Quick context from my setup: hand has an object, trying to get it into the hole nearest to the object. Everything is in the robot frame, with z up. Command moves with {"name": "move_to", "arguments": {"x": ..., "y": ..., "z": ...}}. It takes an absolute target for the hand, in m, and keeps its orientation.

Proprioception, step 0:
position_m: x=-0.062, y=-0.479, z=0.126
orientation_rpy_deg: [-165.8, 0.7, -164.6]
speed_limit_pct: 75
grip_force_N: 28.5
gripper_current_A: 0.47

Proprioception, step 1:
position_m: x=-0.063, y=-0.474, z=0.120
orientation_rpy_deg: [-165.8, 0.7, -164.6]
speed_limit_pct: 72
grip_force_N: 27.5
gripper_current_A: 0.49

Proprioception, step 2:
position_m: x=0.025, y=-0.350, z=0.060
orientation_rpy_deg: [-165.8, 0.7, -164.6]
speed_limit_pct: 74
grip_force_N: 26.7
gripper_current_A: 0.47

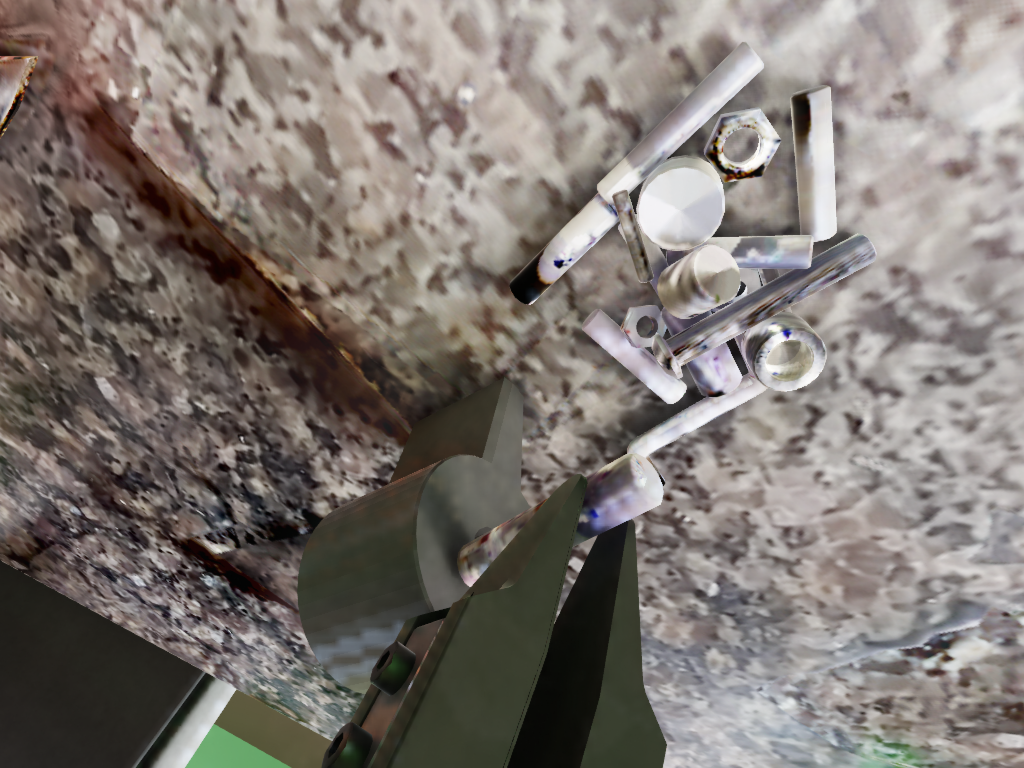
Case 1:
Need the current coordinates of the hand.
x=0.025, y=-0.350, z=0.060

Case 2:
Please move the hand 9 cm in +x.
{"name": "move_to", "arguments": {"x": 0.115, "y": -0.350, "z": 0.060}}

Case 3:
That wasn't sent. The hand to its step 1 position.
{"name": "move_to", "arguments": {"x": -0.063, "y": -0.474, "z": 0.120}}
